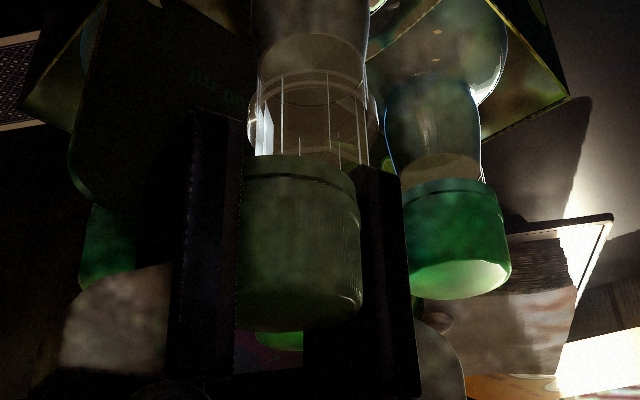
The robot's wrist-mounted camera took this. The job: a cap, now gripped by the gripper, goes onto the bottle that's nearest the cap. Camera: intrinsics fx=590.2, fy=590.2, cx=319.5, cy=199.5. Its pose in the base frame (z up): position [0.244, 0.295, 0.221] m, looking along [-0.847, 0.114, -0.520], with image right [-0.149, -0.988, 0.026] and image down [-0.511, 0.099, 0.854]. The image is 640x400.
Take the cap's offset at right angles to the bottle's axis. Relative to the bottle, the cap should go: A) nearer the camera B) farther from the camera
B
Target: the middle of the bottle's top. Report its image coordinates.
[314, 180]
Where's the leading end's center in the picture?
[279, 193]
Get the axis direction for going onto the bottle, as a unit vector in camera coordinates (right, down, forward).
[-0.03, -0.85, 0.52]
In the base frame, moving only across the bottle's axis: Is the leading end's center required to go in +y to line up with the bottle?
No
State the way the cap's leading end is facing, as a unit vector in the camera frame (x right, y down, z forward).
[-0.03, -0.89, 0.46]
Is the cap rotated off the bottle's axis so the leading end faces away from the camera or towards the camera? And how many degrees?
4° towards
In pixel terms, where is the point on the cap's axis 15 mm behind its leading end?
[279, 280]
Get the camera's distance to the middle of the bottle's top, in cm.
10.3 cm
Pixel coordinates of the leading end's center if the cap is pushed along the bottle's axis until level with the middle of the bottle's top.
[279, 169]
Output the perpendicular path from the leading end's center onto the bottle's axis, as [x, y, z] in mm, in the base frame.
[-4.5, -5.2, 0.0]
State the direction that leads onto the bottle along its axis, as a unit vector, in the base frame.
[0.00, 0.00, -1.00]
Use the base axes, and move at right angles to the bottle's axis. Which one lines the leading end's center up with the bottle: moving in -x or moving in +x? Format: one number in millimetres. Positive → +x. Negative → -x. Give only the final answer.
-4.5
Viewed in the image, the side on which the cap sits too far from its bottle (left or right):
Left
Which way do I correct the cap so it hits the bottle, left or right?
right
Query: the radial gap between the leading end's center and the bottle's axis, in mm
6.9
